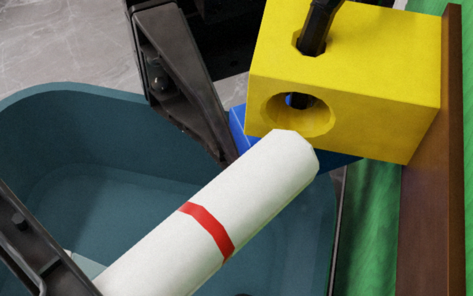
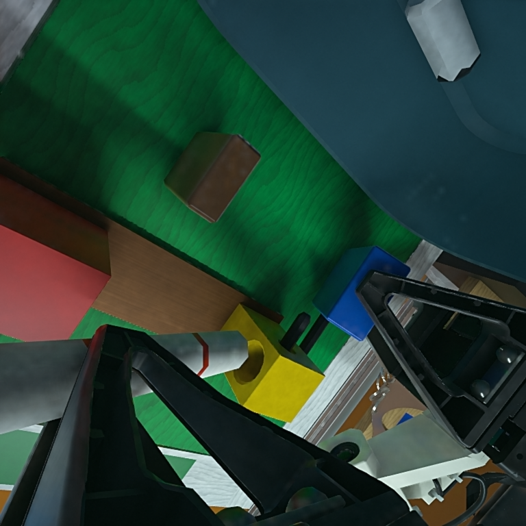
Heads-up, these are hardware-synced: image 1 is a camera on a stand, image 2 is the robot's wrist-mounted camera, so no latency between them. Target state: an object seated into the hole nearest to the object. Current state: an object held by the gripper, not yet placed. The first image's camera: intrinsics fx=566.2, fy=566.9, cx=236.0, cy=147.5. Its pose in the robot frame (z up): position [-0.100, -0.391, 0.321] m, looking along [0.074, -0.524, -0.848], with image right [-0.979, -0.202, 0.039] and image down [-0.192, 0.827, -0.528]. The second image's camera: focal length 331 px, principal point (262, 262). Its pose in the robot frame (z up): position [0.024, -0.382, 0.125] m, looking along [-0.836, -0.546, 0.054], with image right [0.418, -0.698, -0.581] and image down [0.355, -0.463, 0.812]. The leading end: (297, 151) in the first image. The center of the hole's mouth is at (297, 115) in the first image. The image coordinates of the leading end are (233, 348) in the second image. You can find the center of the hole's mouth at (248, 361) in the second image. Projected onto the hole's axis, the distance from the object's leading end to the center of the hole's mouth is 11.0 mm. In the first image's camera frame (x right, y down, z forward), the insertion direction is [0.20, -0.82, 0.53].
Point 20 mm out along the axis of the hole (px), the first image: (287, 171)
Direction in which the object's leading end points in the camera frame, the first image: [0.69, -0.57, 0.45]
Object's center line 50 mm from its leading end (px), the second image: (168, 359)
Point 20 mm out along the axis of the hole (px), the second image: (218, 349)
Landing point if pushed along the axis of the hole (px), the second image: (249, 355)
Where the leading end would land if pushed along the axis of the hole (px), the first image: (302, 121)
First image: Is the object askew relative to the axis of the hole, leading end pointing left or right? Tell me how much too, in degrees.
Right, 32°
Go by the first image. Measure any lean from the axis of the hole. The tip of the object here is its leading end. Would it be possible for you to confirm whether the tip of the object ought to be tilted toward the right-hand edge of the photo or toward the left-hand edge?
It ought to be tilted toward the left-hand edge.
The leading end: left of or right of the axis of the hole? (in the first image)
Right
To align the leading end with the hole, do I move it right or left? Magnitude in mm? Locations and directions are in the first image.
Left, 2 mm
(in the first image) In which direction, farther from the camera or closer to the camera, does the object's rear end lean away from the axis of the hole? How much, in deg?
Closer, 4°
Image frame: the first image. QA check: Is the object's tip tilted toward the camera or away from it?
The tip is tilted 4° away from the camera.
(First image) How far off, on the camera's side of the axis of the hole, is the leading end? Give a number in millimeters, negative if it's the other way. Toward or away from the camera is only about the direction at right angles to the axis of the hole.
-2
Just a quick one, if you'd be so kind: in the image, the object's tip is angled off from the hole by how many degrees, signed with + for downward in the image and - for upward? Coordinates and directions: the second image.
-15°
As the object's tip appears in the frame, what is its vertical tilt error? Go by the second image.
Tip tilted up
